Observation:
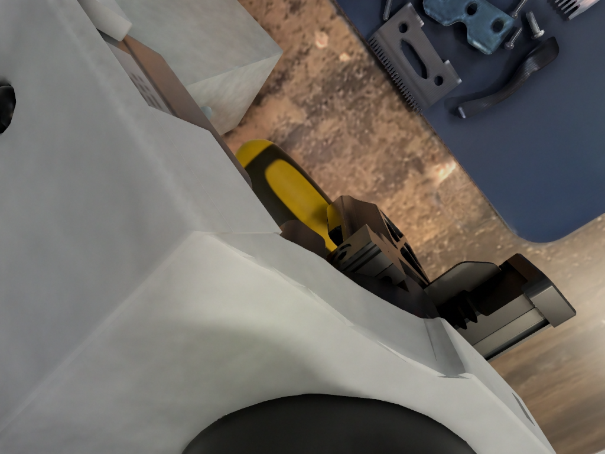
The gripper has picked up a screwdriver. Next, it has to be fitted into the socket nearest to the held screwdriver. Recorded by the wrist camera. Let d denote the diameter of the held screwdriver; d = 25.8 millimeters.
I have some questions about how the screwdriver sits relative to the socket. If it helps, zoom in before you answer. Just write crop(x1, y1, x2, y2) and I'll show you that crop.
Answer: crop(110, 20, 380, 290)
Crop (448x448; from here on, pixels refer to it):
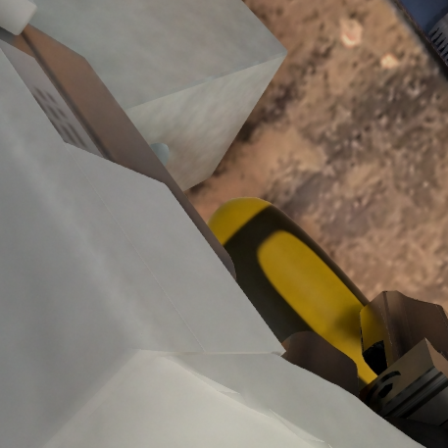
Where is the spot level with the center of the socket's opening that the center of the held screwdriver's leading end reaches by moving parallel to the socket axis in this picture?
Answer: (176,165)
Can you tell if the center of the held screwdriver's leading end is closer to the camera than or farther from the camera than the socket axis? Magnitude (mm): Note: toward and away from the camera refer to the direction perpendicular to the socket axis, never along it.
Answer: Farther, 14.1 mm
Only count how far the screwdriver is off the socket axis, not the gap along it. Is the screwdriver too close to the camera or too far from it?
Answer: Too far
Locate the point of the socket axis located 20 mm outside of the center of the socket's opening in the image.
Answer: (187,248)
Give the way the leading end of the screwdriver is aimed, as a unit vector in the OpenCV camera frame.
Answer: [-0.68, -0.73, -0.08]
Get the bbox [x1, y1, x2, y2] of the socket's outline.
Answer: [80, 142, 169, 225]
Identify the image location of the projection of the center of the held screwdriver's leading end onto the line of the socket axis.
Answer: (172,233)
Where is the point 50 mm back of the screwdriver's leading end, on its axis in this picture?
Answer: (348,349)
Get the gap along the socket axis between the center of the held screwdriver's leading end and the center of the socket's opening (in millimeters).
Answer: 15.2 mm
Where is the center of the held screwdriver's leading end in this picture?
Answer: (217,208)
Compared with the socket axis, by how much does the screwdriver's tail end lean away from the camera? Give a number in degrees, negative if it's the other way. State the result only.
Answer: 0.8
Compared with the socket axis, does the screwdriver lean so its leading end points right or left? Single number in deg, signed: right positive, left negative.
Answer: 0.5
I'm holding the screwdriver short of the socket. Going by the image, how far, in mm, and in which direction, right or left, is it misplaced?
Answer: 12.2 mm, right
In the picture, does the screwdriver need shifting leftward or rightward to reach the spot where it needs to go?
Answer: It needs shifting leftward.
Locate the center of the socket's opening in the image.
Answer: (126,185)
